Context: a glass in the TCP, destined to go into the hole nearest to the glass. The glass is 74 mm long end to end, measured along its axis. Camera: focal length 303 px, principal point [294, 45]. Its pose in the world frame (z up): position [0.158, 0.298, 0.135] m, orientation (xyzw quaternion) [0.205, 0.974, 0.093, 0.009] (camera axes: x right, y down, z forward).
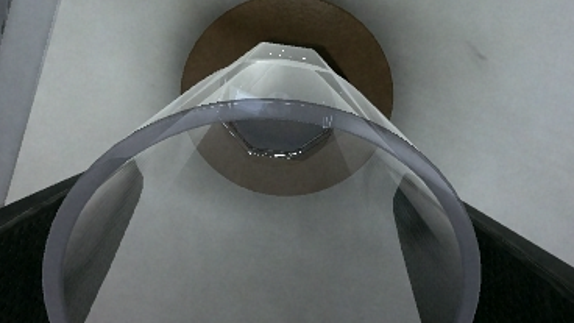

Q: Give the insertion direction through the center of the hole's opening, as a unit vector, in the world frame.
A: [0.00, 0.00, -1.00]

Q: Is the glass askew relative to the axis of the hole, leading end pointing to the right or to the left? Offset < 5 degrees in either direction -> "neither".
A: neither

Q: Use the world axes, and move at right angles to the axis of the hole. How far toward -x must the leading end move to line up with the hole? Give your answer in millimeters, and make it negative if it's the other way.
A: 2.7

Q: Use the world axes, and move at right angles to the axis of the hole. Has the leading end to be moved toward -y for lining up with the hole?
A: No

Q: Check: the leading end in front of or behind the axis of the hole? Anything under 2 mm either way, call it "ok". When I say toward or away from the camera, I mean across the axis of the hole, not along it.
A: ok

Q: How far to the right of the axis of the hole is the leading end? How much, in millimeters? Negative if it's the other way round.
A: -3.3

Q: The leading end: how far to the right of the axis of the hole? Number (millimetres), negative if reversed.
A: -3.3

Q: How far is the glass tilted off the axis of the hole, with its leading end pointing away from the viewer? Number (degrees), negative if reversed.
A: -2

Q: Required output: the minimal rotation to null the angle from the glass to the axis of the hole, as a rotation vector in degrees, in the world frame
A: [2, -1, 0]
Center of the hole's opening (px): [287, 102]
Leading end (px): [279, 103]
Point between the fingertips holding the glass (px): [274, 160]
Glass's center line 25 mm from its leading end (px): [276, 136]
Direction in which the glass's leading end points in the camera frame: [-0.02, -0.22, 0.98]
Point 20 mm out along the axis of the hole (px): [287, 124]
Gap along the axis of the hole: 3.3 mm
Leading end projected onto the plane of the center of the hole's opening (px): [279, 100]
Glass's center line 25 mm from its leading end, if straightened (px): [276, 133]
